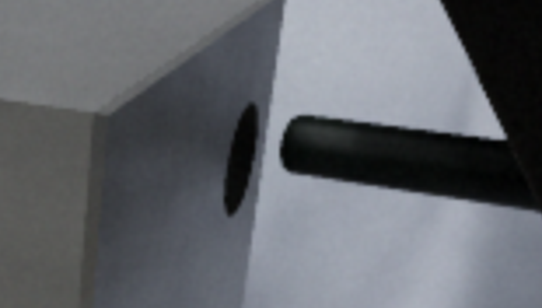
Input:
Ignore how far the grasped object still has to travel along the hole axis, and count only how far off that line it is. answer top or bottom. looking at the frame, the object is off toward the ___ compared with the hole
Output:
top
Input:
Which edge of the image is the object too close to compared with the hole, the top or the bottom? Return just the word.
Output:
top
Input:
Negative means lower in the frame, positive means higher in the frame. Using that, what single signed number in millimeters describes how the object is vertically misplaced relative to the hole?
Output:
+1.7 mm
